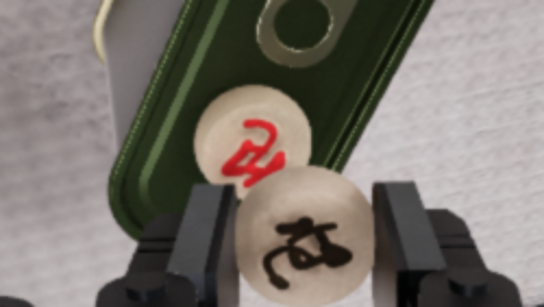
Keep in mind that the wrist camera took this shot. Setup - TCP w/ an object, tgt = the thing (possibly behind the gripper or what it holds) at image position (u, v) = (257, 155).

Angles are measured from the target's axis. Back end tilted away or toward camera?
toward

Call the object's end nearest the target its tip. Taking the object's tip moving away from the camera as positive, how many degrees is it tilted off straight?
5°

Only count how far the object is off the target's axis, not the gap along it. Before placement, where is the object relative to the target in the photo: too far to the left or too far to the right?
It's too far to the right.

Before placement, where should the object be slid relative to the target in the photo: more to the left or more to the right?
It should be slid more to the left.

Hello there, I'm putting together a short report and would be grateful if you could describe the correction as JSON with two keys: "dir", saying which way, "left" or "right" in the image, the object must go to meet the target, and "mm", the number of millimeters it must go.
{"dir": "left", "mm": 3.7}

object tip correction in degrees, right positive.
-11

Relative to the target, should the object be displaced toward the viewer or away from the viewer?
Away from the viewer
